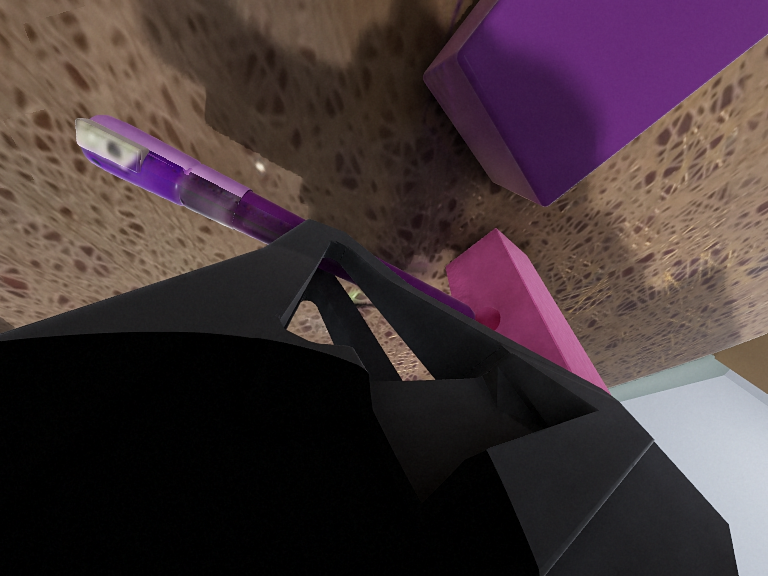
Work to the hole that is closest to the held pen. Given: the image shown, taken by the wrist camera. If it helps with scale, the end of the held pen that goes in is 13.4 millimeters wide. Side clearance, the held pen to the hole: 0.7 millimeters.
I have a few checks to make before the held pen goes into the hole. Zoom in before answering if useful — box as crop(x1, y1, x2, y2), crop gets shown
crop(420, 290, 520, 390)
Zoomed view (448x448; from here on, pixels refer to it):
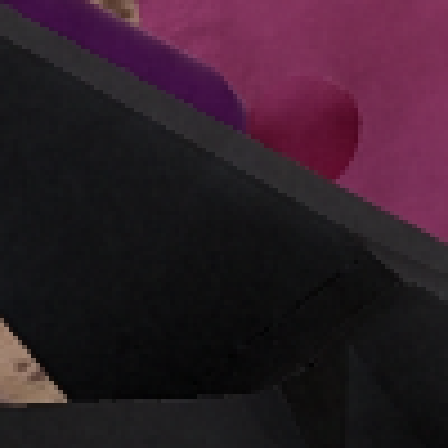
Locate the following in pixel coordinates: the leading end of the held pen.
(205, 134)
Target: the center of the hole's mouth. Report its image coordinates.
(296, 136)
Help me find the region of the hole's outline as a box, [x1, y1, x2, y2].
[239, 74, 360, 200]
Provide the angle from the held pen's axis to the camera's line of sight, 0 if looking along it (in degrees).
48°
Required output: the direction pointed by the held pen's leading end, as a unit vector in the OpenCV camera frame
[0.85, 0.40, 0.35]
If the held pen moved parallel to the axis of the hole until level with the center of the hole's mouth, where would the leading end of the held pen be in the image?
(278, 175)
